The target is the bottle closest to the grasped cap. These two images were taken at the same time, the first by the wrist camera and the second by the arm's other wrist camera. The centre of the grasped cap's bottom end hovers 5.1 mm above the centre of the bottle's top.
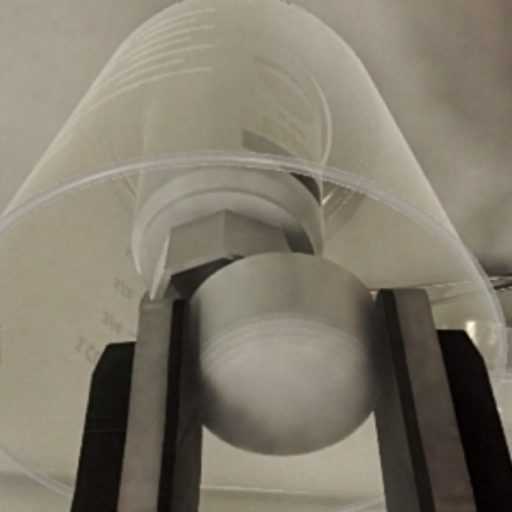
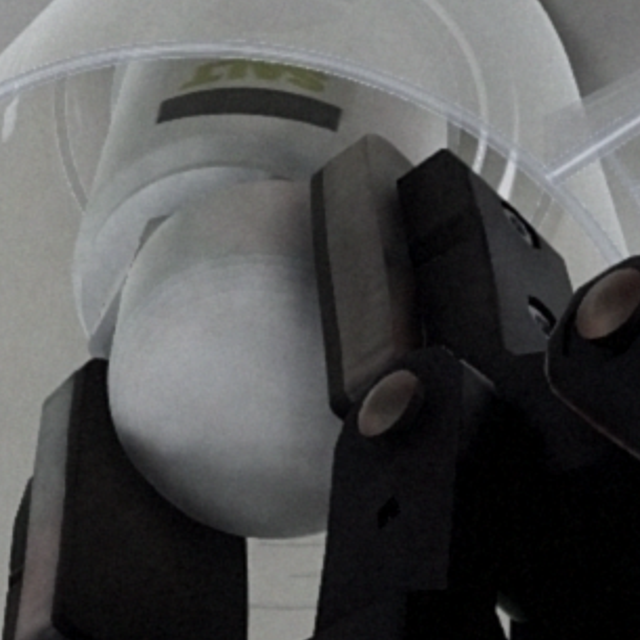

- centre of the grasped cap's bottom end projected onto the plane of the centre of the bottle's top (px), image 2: (290, 313)
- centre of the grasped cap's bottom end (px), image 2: (285, 337)
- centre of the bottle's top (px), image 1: (225, 313)
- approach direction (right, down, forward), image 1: [-0.03, -0.72, 0.69]
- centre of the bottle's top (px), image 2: (219, 363)
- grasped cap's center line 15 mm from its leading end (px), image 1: (285, 402)
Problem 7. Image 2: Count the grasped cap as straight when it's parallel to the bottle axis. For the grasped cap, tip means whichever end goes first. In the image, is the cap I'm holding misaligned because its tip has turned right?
Yes
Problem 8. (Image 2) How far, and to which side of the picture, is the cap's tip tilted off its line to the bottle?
2° to the right
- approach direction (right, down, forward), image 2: [0.08, -0.46, 0.89]
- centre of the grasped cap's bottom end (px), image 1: (281, 334)
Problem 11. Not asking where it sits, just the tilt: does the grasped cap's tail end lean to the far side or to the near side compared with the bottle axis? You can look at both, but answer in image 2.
near side
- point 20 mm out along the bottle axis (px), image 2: (190, 470)
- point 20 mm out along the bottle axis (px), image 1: (221, 405)
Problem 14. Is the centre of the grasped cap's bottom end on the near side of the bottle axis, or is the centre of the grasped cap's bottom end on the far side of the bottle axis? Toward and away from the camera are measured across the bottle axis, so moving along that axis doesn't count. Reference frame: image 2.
near side
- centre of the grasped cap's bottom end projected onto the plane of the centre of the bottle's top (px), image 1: (280, 312)
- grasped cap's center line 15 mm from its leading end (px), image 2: (262, 411)
